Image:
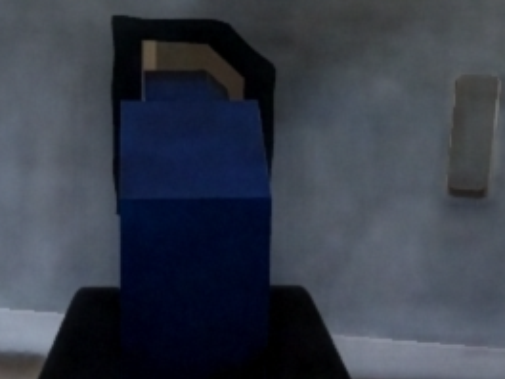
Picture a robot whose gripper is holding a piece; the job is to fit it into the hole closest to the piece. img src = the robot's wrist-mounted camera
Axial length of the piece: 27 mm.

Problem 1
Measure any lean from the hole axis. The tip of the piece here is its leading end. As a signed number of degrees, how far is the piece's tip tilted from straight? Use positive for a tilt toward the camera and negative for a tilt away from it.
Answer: -7°
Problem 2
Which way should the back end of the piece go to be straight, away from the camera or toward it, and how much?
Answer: Away from the camera, 7 degrees.
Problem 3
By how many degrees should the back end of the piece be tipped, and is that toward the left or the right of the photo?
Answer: 6°, toward the left.
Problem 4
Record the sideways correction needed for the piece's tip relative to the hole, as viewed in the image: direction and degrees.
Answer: Right, 6°
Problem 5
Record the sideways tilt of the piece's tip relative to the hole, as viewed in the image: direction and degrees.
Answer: Left, 6°
